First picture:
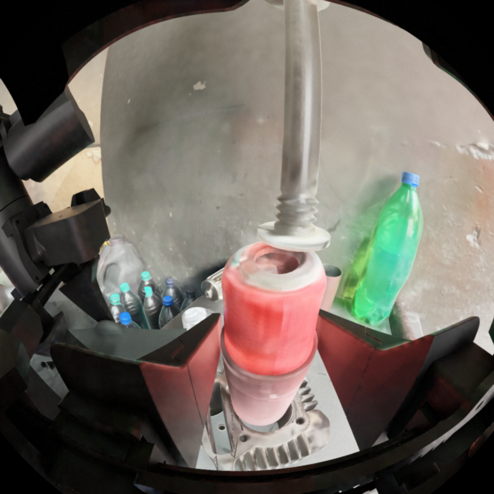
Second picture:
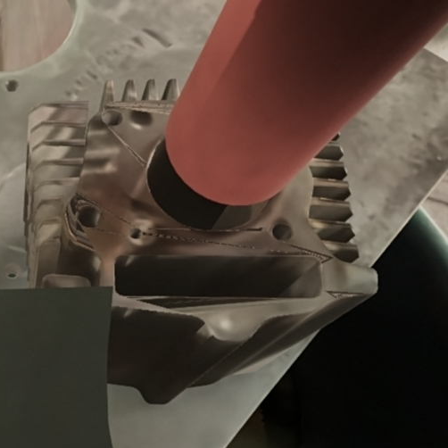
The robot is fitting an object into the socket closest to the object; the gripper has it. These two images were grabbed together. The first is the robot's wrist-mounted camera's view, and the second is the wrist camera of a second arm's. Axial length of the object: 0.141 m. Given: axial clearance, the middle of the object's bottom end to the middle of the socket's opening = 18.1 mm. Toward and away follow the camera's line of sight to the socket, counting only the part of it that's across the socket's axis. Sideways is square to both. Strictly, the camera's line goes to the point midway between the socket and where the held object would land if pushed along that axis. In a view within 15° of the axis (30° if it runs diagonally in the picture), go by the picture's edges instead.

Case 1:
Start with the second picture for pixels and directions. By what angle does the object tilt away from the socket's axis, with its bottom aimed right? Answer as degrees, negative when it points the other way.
-6
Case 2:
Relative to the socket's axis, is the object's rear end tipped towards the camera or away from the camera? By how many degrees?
Towards, 1°
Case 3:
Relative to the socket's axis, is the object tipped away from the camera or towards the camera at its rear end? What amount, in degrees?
Towards, 1°
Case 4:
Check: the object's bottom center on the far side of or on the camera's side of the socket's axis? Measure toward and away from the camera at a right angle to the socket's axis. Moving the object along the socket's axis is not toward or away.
Camera's side
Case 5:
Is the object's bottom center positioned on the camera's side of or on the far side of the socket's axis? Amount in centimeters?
Camera's side, 0.6 cm
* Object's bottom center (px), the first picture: [260, 400]
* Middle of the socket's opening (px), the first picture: [265, 408]
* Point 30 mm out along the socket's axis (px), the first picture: [269, 395]
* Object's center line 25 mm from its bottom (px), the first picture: [262, 390]
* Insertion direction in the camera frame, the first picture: [-0.04, 0.91, 0.41]
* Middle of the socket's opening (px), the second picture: [210, 174]
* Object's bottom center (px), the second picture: [232, 142]
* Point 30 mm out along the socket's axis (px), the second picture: [257, 92]
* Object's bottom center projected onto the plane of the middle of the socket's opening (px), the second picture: [206, 187]
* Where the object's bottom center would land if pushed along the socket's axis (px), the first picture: [258, 408]
